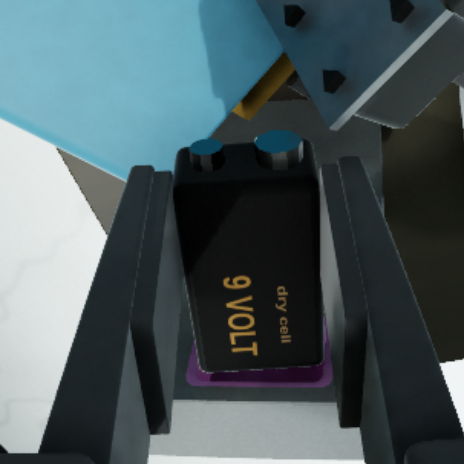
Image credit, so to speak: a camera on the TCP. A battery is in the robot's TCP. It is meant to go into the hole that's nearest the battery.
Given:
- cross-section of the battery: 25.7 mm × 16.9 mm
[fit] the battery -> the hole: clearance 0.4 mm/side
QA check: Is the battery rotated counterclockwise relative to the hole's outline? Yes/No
Yes
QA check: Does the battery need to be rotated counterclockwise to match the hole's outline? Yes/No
No
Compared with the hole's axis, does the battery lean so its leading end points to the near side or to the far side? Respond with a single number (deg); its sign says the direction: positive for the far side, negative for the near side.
-2.7
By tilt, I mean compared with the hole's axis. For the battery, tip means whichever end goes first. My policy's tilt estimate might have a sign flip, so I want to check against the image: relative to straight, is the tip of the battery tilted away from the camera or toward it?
The tip is tilted toward the camera.
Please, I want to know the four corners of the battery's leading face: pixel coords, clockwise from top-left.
[202, 323], [319, 315], [325, 369], [199, 377]
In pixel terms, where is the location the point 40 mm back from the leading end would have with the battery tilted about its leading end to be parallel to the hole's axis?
[238, 189]
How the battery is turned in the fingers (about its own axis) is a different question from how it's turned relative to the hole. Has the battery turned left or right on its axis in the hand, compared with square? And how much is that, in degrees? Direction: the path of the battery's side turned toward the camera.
left, 0.2°
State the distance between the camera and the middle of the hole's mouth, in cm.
17.2 cm
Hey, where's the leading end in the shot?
[261, 345]
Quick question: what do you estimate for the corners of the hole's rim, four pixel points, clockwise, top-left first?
[206, 320], [326, 320], [322, 382], [193, 381]
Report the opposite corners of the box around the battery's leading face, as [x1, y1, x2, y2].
[199, 315, 325, 377]
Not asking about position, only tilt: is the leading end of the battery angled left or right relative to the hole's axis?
left
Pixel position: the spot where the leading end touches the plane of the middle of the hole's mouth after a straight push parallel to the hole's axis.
[262, 350]
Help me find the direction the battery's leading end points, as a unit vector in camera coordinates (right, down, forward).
[0.09, 0.78, 0.62]
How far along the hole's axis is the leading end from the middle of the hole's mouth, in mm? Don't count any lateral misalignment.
1.5 mm
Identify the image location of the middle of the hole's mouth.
[261, 350]
